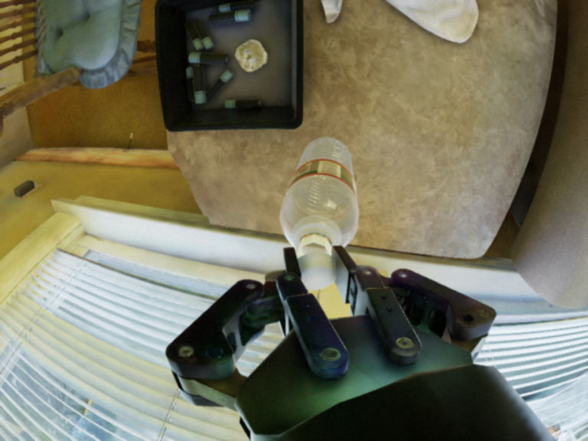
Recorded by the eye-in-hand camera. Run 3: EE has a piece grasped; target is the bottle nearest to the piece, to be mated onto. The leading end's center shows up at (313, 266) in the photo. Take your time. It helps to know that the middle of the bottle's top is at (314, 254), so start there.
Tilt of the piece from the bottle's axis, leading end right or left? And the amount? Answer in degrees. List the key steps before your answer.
Leading end at (313, 266)
10 mm back along its center line: (315, 278)
If it were straight, that would be at (312, 276)
The difference has a component of 4.0 px right
At about 1.61 px/mm, that's 4.0 / 1.61 = 2.5 mm
Its tail end leans asin(2.5 / 10) = 14° that way, so its leading end points left
So: left, 14°
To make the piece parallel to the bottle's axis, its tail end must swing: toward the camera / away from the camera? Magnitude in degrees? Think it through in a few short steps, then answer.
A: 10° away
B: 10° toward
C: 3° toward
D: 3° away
Leading end at (313, 266)
10 mm back along its center line: (315, 278)
If it were straight, that would be at (312, 276)
The difference has a component of 2.0 px away from the camera
At about 1.14 px/mm, that's 2.0 / 1.14 = 1.8 mm
Its tail end leans asin(1.8 / 10) = 10° that way, so its leading end points toward the camera
So: B
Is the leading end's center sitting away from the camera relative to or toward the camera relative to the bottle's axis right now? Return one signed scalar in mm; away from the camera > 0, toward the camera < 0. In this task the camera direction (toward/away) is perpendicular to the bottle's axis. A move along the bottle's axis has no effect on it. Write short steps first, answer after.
Leading end at (313, 266), bottle at (314, 254)
Gap along the axis ≈ 7.3 mm
Pushed straight on, it lands at (314, 258)
Its miss has a component of 4.1 px away from the camera
Scale that way ≈ 1.15 px/mm
Offset = 4.1 / 1.15 = 3.6 mm
So: 3.6
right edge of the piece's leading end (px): (334, 264)
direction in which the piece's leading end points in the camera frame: [-0.09, -0.69, 0.72]
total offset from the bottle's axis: 3.6 mm
